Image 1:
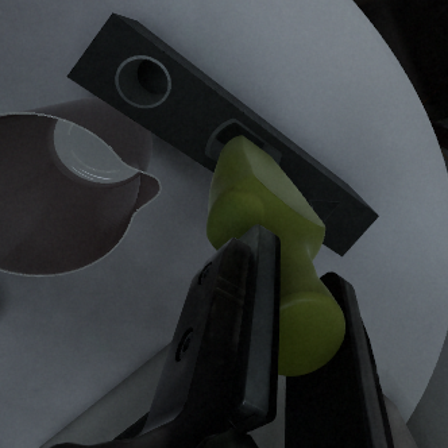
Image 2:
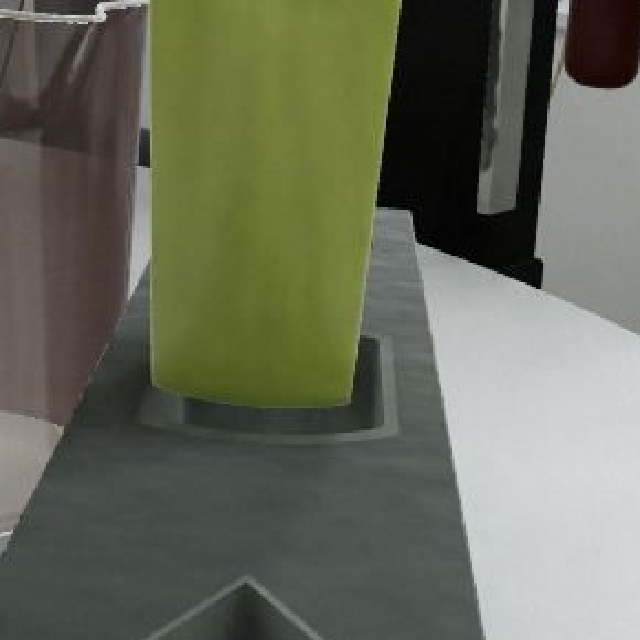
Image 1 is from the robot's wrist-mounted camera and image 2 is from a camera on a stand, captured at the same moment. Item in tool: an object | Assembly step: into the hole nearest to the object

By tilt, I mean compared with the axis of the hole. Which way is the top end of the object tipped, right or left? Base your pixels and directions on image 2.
It's tipped right.

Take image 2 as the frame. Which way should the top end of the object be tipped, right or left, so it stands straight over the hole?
It should be tipped left.

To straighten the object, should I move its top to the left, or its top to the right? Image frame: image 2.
Top to the left

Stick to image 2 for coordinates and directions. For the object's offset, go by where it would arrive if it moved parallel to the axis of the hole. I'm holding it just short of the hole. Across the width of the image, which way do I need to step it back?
To the right.

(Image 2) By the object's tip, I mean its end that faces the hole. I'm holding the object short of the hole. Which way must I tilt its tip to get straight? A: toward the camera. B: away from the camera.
B

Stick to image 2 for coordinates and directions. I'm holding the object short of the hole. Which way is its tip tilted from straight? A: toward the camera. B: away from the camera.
A

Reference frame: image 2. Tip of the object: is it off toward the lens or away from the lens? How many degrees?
Toward the lens, 3°

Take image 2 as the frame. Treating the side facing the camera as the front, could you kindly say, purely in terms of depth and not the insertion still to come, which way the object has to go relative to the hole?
Toward the back
